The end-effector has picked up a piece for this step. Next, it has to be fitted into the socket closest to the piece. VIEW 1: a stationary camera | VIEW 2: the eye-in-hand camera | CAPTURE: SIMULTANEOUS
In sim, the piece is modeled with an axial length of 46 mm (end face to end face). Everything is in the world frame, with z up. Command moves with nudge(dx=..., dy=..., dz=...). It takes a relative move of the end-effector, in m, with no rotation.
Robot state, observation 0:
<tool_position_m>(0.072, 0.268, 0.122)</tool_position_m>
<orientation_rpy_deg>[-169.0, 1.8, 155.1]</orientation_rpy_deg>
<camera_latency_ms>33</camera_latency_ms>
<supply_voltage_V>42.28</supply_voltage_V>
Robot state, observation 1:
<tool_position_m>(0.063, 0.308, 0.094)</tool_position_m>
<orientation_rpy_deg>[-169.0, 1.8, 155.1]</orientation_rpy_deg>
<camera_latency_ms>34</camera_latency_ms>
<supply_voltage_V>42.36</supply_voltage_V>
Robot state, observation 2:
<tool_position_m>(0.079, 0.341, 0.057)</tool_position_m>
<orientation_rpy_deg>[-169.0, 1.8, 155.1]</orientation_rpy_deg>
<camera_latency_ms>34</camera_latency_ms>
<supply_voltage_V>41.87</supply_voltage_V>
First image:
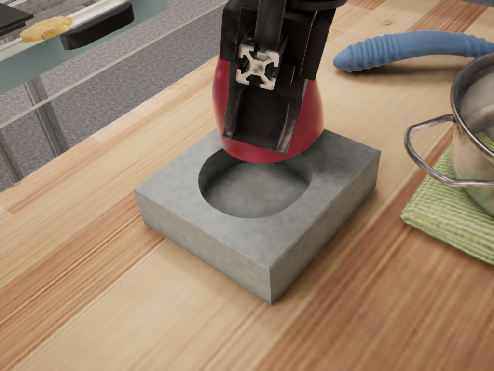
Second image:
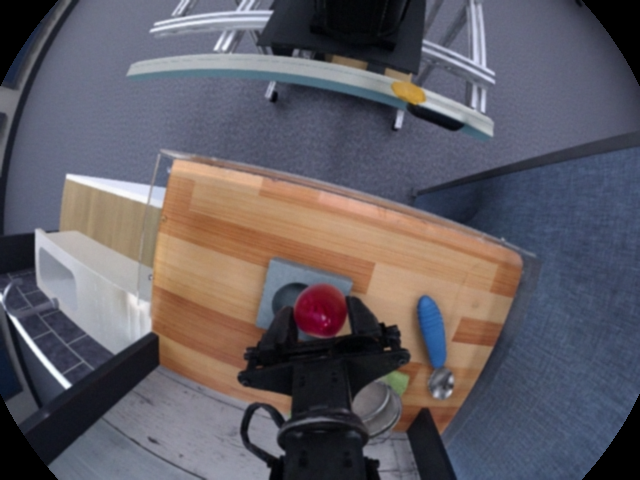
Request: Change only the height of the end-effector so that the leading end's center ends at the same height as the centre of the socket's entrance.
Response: nudge(dx=0.000, dy=0.000, dz=-0.006)
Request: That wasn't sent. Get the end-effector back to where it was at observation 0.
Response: nudge(dx=-0.007, dy=-0.073, dz=0.065)
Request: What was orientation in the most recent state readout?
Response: [-169.0, 1.8, 155.1]
